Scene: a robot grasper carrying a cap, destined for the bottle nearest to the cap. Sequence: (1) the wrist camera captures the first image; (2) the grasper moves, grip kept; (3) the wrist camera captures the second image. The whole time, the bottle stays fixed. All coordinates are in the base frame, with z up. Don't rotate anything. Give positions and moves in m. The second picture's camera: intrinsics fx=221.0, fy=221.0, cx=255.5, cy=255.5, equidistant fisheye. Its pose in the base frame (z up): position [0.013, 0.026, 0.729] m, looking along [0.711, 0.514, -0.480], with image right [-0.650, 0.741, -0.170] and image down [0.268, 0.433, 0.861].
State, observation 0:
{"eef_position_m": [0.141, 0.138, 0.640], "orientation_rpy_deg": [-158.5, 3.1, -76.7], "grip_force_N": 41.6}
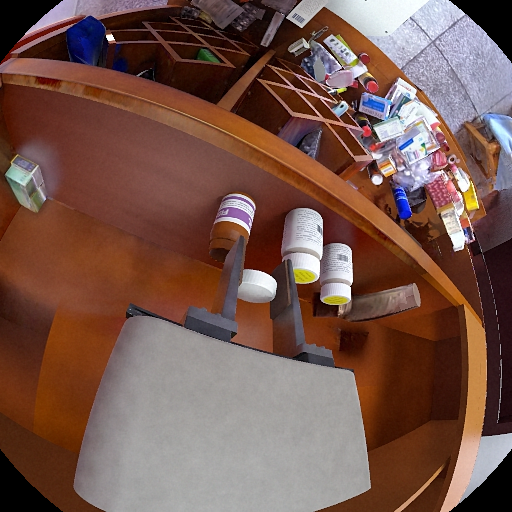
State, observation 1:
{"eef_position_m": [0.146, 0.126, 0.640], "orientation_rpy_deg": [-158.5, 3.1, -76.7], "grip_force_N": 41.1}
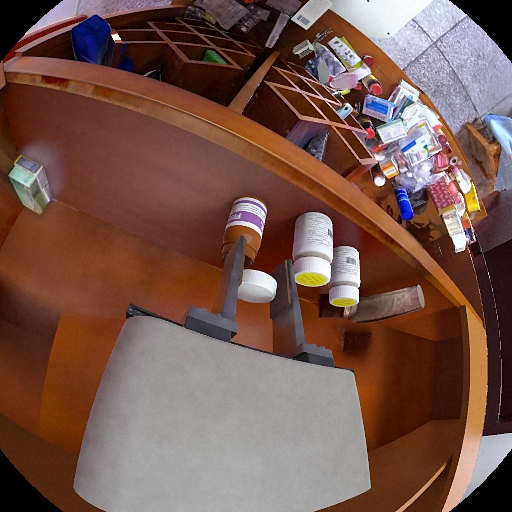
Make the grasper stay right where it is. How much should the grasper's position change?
[0.000, 0.000, 0.000]
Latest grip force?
41.1 N
